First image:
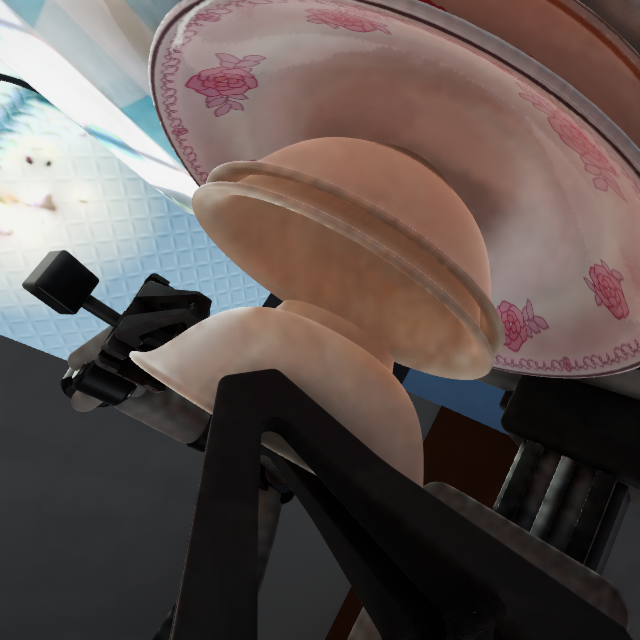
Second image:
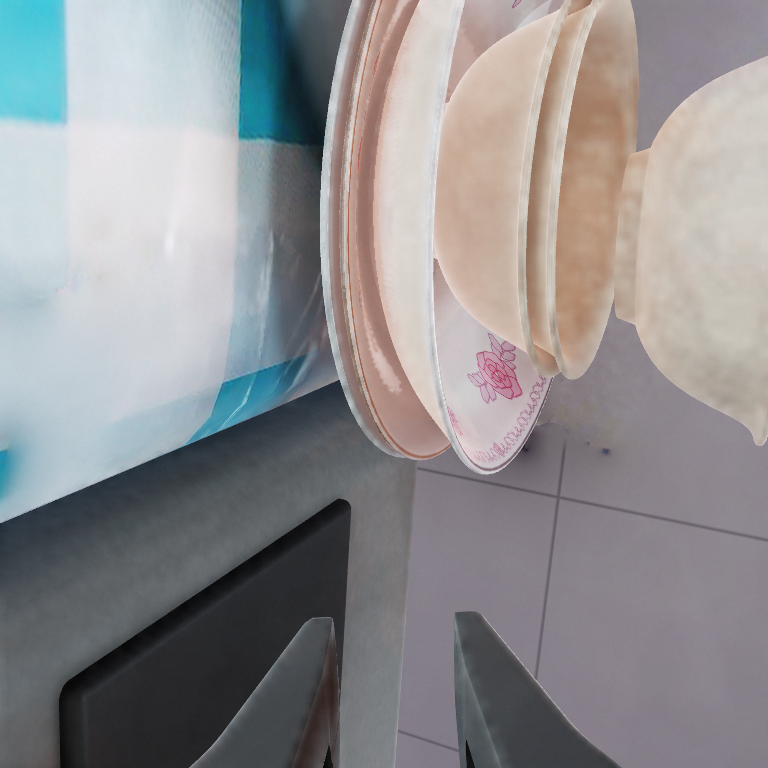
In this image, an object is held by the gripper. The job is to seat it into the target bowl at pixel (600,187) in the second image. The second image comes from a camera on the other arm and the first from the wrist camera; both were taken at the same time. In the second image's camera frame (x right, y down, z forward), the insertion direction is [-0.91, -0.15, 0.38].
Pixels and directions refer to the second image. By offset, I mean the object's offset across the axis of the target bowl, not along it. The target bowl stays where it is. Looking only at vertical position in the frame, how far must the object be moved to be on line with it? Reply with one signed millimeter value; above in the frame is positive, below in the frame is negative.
+14.1 mm
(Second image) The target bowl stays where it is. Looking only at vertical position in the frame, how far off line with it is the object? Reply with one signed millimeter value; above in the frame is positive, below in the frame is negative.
-14.1 mm
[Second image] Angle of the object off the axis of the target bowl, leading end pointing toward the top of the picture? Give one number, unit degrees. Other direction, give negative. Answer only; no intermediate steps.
-3
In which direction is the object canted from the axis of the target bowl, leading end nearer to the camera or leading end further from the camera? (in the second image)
nearer
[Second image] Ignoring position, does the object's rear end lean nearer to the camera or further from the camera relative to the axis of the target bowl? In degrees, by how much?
4° further
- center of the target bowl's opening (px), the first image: (331, 297)
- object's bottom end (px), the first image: (336, 335)
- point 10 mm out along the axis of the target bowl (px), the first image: (317, 320)
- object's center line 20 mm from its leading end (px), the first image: (311, 380)
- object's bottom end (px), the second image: (624, 237)
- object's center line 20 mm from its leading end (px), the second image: (695, 240)
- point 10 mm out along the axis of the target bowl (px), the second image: (634, 189)
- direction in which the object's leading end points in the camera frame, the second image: [-0.94, -0.09, 0.33]
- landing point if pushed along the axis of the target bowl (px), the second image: (594, 234)
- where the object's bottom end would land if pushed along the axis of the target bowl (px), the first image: (347, 314)
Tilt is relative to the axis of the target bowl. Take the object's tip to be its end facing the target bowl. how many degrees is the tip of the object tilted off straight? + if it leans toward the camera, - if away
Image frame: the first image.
-4°
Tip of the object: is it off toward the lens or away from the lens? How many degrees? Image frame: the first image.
Away from the lens, 4°
